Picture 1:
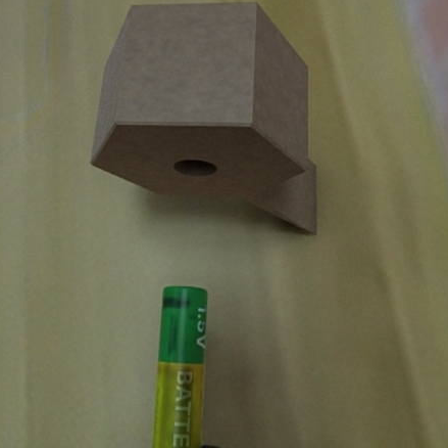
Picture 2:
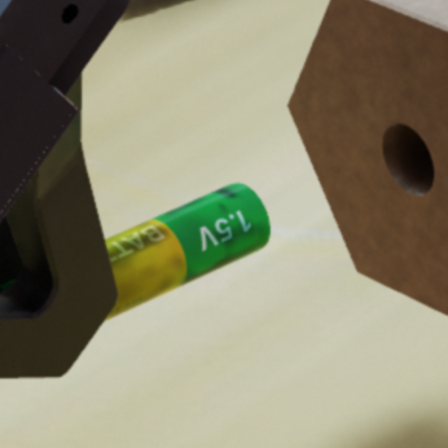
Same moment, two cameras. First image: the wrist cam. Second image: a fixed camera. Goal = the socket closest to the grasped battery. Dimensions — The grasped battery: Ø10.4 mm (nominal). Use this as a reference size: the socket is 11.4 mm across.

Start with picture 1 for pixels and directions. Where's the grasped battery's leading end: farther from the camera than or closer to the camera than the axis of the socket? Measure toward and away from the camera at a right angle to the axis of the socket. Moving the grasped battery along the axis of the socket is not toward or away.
closer

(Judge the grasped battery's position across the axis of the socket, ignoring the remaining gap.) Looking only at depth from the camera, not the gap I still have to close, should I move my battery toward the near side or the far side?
Toward the far side.

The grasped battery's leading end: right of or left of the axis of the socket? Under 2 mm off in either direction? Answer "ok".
ok

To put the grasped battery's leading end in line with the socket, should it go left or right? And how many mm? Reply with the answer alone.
0 mm

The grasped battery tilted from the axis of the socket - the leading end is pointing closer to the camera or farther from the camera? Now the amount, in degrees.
farther, 1°
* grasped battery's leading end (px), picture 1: [185, 288]
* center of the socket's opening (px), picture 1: [195, 168]
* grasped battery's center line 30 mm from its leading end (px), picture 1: [177, 432]
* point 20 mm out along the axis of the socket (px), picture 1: [189, 245]
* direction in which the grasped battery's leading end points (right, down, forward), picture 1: [0.05, -0.95, 0.30]
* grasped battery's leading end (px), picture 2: [248, 215]
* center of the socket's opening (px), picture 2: [408, 159]
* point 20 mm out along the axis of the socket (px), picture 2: [305, 206]
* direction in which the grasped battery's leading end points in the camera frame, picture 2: [0.75, -0.34, 0.56]
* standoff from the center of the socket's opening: 31 mm
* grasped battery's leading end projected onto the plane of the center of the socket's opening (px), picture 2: [408, 143]
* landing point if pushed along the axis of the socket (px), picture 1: [195, 164]

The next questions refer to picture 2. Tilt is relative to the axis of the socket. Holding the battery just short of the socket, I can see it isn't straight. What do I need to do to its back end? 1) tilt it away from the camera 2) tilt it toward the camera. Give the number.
1

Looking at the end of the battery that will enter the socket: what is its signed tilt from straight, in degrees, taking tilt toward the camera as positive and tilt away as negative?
-2°
